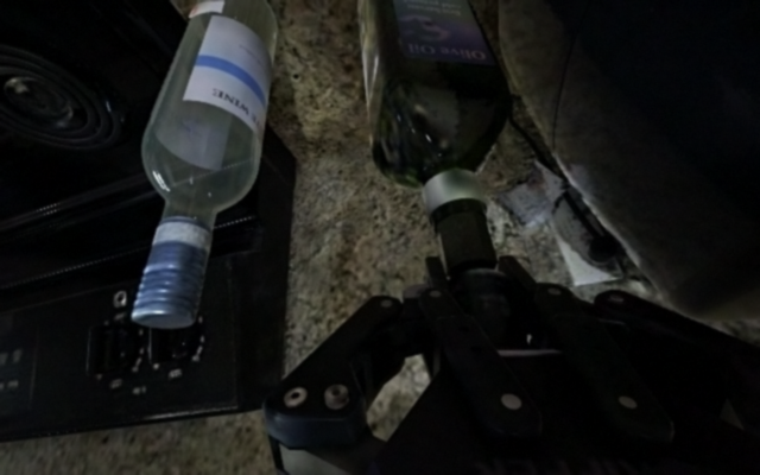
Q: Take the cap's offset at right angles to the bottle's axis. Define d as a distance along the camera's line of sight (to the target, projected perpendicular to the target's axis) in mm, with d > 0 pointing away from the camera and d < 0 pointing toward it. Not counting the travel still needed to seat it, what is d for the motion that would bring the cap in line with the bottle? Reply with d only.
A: 2.6
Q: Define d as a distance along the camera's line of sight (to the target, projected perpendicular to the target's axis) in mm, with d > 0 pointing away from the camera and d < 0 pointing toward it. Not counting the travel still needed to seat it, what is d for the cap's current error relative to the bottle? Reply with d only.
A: -2.6
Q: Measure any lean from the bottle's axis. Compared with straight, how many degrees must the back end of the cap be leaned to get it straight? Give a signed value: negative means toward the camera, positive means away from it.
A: +13°
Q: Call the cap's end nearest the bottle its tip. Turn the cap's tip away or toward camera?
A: toward
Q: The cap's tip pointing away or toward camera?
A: away
